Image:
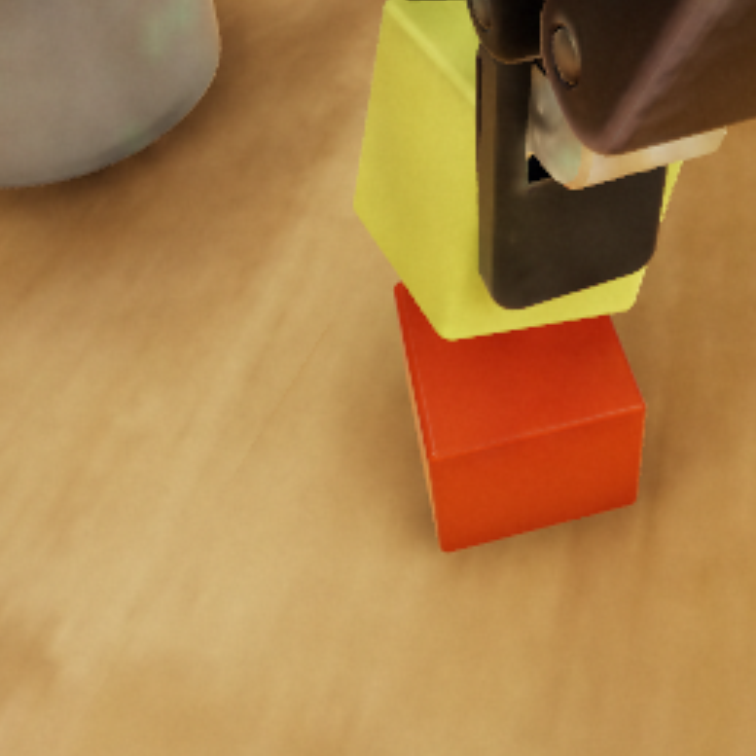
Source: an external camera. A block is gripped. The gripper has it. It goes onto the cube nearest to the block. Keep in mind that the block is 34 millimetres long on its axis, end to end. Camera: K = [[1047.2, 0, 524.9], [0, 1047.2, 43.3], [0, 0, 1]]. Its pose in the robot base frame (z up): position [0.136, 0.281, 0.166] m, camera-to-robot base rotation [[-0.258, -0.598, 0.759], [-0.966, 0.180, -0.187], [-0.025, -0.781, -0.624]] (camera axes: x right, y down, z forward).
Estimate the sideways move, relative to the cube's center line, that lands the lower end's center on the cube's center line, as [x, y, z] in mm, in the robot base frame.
[1.8, -3.1, 0.0]
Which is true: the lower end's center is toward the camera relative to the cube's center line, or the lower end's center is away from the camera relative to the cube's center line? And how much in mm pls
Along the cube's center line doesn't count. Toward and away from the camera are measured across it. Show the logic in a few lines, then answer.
Lower end at x=488, y=258, cube at x=511, y=339
Gap along the axis ≈ 22.2 mm
Pushed straight on, it lands at x=495, y=353
Its miss has a component of 12.8 px toward the camera
Scale that way ≈ 5.52 px/mm
Offset = 12.8 / 5.52 = 2.3 mm
So: Toward, 2.3 mm
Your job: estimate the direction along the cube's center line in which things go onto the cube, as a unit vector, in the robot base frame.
[0.00, 0.00, -1.00]
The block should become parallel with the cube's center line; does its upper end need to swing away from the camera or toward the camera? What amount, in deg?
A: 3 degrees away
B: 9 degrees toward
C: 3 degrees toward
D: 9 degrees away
B
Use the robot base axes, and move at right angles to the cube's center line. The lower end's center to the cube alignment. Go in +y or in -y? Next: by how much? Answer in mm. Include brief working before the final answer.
Move right ≈ 2.7 mm, along [-0.19, -0.98, 0.00]
Move away from the camera ≈ 2.3 mm, along [0.98, -0.19, 0.00]
y: 2.7 × -0.98 + 2.3 × -0.19 = -3.1 mm
So: -y, 3.1 mm
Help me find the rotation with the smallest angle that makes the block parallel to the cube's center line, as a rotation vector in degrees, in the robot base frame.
[-15, -6, 0]
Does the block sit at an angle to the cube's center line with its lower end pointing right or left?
Left
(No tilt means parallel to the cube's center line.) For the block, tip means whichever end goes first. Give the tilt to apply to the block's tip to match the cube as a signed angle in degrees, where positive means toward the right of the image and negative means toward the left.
+14°
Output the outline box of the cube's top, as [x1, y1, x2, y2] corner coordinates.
[390, 237, 648, 462]
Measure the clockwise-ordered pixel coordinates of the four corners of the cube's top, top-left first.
x=390, y=280, x=580, y=237, x=648, y=405, x=428, y=462
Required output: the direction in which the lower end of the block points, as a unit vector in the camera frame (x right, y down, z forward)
[-0.20, 0.85, 0.48]
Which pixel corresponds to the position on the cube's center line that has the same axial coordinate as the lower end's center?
x=506, y=244
